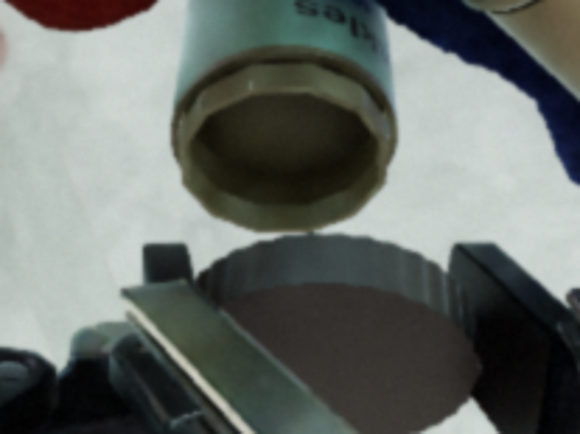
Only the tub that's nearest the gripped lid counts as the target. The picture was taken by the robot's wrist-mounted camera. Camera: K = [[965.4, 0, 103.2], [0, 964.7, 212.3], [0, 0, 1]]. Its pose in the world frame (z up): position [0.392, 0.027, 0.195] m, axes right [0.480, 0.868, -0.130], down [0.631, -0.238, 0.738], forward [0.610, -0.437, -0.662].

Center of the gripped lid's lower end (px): [322, 325]
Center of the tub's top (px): [281, 166]
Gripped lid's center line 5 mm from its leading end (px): [322, 350]
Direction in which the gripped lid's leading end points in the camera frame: [0.14, -0.74, 0.66]
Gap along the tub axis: 42.1 mm
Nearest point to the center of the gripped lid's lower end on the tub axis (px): [279, 337]
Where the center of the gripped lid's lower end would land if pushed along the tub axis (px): [317, 153]

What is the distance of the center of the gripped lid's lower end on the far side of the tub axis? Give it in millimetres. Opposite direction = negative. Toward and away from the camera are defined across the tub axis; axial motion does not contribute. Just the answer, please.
-3.7

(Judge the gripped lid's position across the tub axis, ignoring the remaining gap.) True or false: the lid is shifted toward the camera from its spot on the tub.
True

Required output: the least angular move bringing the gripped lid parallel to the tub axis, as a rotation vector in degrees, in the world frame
[-1, 0, 0]

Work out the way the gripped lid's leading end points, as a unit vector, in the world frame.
[0.00, 0.01, -1.00]

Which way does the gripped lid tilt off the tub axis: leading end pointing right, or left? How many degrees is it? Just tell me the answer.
1° right

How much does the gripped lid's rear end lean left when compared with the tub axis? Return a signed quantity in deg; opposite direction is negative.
1

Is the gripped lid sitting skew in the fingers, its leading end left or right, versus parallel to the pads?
Right

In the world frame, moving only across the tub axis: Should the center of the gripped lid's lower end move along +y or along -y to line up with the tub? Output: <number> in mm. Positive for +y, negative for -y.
-8.0
